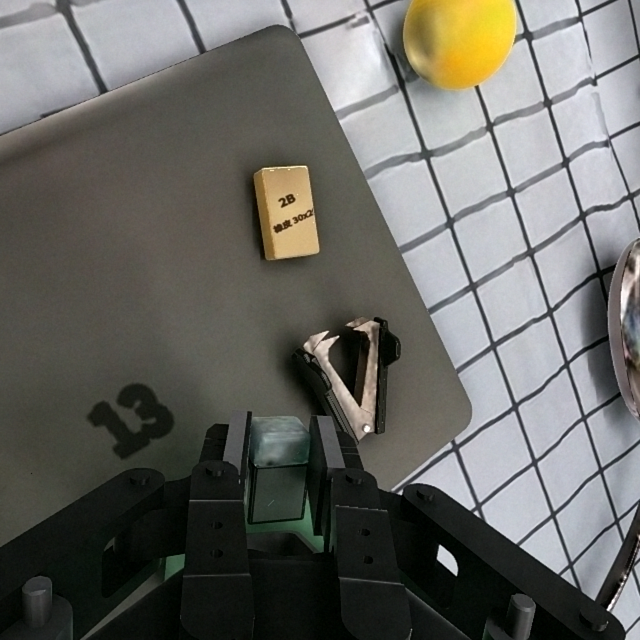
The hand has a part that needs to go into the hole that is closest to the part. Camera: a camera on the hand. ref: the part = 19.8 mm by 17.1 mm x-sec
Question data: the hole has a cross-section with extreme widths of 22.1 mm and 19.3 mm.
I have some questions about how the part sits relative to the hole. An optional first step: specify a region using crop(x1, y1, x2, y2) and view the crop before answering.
crop(140, 330, 390, 580)
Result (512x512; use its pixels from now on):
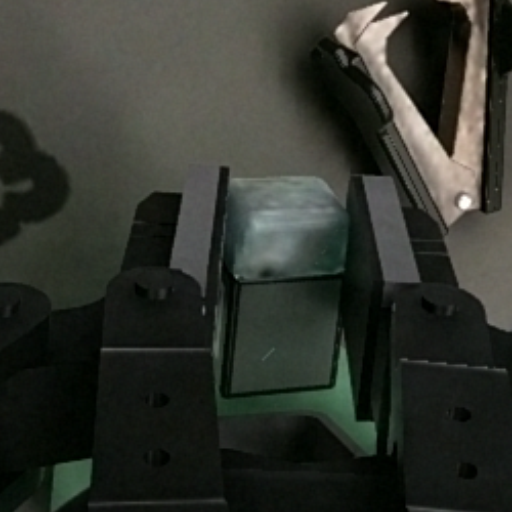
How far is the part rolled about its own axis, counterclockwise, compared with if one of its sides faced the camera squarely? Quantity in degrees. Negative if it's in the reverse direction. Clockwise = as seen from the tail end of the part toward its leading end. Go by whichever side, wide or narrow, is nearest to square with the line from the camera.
18
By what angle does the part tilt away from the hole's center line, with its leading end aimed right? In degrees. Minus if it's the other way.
-1
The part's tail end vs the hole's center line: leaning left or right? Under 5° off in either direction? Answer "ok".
ok
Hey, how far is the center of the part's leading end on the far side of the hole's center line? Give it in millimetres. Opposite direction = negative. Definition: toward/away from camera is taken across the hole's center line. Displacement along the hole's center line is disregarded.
6.3
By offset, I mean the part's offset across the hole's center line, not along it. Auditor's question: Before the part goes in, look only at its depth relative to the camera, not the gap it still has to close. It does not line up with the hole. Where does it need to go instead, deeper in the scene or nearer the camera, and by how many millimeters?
Nearer the camera, 6.3 mm
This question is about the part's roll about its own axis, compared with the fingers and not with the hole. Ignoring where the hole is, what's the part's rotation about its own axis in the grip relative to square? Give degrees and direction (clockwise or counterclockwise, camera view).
15° counterclockwise
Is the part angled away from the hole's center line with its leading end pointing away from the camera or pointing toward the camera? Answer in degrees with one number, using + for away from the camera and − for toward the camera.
13
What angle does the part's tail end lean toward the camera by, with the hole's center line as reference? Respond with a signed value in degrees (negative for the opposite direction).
13
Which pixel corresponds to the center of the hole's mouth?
(272, 439)
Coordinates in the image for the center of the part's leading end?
(266, 368)
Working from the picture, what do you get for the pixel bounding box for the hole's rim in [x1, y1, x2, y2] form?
[191, 413, 357, 469]
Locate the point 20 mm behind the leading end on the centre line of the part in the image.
(278, 261)
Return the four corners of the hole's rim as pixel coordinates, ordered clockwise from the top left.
(191, 422), (313, 413), (357, 457), (226, 469)
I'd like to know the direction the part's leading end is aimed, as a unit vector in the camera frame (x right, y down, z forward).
[-0.12, 0.97, 0.23]
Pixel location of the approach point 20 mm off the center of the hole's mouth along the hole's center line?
(284, 318)
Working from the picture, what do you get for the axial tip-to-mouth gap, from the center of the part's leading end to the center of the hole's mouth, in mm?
9.5
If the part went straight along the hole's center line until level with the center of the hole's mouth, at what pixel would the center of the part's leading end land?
(261, 424)
